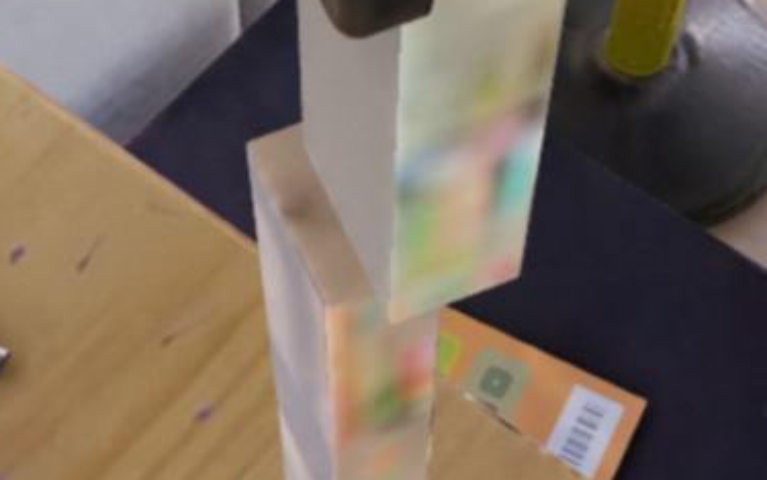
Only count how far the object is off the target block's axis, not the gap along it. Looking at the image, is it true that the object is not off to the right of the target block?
No
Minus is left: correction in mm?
-7 mm
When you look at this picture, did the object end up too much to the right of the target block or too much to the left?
right
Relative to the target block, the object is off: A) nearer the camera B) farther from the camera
A
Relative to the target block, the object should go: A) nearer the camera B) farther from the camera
B
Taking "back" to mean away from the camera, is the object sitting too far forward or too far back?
too far forward
